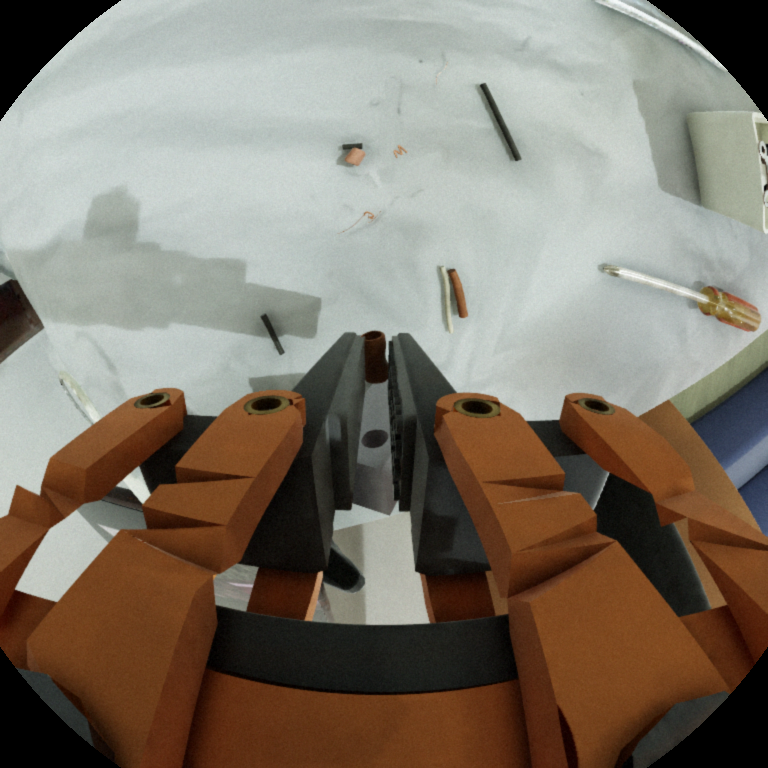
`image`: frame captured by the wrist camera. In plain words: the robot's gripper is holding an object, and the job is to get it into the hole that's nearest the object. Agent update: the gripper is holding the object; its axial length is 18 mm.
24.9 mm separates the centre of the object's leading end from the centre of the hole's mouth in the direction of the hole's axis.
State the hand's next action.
Move the object 4.6 mm to the left and 4.2 mm toward the viewer. Then push it straight in.
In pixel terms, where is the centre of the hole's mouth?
[375, 438]
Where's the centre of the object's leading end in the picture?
[377, 378]
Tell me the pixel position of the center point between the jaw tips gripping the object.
[376, 365]
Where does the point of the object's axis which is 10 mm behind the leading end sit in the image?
[374, 354]
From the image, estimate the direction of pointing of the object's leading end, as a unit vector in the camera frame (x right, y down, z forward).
[0.09, 0.81, 0.58]
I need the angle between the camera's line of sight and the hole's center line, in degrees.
46°
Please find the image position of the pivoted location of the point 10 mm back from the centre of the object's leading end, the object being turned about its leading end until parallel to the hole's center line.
[374, 354]
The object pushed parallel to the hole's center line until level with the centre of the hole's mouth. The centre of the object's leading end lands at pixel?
[385, 429]
